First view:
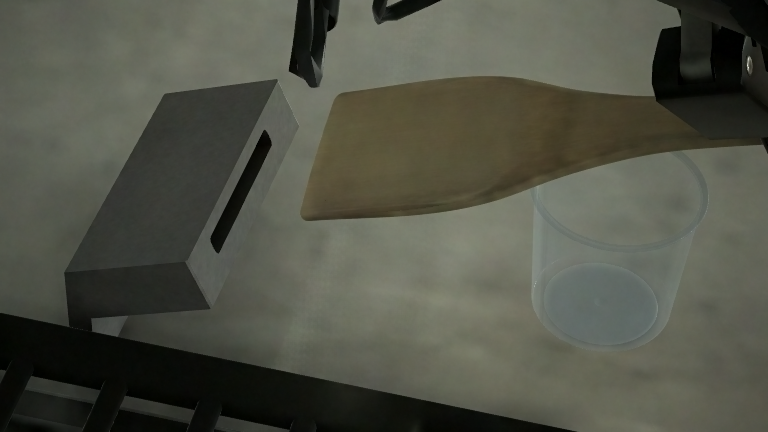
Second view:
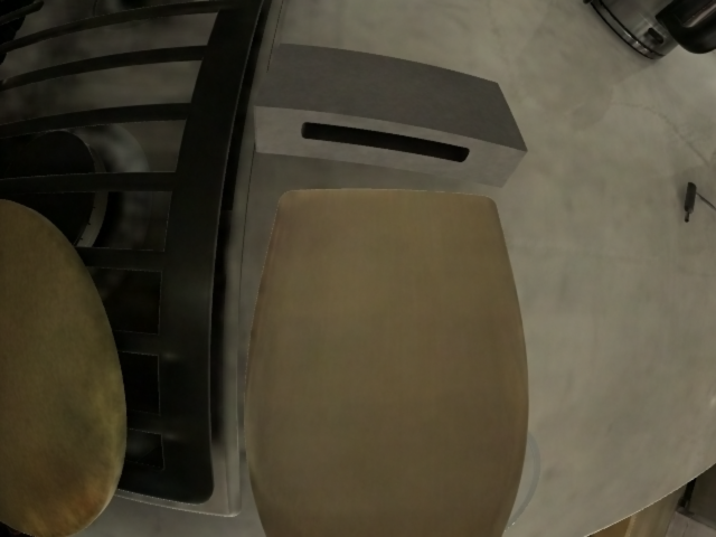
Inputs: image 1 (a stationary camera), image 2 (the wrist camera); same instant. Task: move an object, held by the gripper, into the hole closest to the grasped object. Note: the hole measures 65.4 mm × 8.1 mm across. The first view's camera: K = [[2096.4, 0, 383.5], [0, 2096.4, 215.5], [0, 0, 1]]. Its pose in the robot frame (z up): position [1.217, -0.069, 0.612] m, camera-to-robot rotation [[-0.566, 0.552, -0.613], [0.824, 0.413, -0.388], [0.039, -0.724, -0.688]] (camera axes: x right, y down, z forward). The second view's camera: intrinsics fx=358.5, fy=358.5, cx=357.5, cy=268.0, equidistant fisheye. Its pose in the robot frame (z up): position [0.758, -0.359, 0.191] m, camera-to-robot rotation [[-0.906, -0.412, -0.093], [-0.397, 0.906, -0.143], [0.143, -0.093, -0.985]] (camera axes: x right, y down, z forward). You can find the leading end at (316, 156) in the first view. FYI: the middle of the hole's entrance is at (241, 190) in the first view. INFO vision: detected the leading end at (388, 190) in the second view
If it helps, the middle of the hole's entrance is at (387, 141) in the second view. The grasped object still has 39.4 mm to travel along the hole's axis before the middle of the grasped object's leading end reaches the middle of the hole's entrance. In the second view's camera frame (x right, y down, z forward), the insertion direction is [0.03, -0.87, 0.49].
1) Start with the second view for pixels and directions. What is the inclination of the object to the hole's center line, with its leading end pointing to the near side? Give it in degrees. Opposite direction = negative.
1
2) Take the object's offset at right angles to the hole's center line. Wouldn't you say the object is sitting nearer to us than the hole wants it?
Yes
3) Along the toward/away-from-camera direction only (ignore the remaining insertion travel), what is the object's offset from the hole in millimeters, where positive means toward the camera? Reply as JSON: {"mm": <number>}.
{"mm": 15.9}
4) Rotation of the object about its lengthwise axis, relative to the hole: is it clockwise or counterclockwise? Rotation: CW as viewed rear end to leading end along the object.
counterclockwise
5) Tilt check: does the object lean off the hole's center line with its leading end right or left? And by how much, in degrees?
1 degree right
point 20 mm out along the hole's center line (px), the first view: (288, 185)
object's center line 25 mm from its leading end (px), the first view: (377, 150)
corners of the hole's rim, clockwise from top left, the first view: (264, 127), (272, 143), (217, 256), (209, 239)
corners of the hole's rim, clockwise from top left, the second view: (301, 121), (471, 148), (463, 163), (300, 138)
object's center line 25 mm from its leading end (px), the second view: (389, 271)
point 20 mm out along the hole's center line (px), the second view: (389, 179)
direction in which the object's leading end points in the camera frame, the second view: [0.04, -0.88, 0.47]
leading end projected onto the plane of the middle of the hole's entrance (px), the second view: (385, 107)
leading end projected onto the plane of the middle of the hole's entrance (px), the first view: (222, 166)
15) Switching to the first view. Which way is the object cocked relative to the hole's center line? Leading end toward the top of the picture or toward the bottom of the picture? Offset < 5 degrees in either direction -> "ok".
ok
